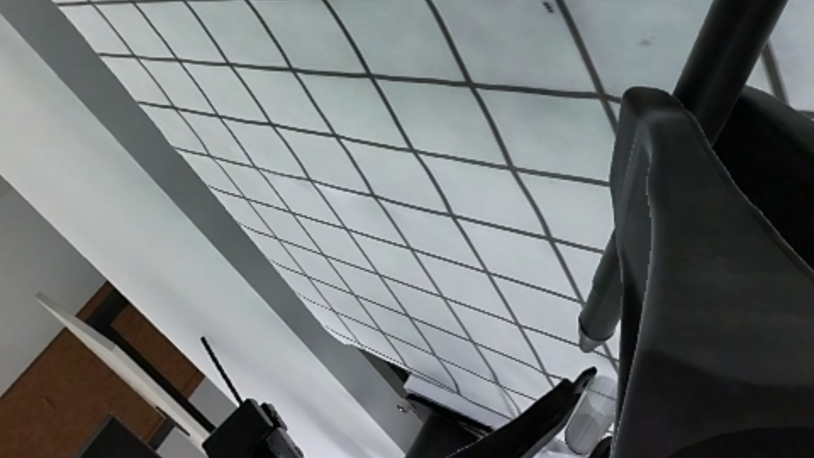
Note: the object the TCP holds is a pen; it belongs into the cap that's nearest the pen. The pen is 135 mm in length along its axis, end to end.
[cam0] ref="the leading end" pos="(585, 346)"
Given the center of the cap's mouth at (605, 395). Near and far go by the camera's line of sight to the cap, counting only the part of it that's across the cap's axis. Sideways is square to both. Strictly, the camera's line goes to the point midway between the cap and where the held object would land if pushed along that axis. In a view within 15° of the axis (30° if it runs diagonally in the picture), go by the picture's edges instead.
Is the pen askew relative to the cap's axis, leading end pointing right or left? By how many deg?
0 degrees
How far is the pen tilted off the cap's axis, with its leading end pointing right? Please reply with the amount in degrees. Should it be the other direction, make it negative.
0
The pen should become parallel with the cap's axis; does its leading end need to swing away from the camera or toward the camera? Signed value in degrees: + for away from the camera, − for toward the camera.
1
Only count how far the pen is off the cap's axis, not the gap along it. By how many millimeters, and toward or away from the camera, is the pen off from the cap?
5.3 mm away from the camera.
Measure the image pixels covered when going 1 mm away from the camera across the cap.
3.9
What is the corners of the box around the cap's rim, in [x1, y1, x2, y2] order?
[587, 376, 623, 415]
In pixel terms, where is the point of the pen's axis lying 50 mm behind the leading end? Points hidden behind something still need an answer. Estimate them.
(626, 259)
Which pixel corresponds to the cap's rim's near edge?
(597, 411)
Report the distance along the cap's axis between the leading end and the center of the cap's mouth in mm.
6.8 mm
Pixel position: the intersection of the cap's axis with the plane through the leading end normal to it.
(610, 387)
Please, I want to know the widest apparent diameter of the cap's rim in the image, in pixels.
41 px
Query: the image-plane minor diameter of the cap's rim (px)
34 px
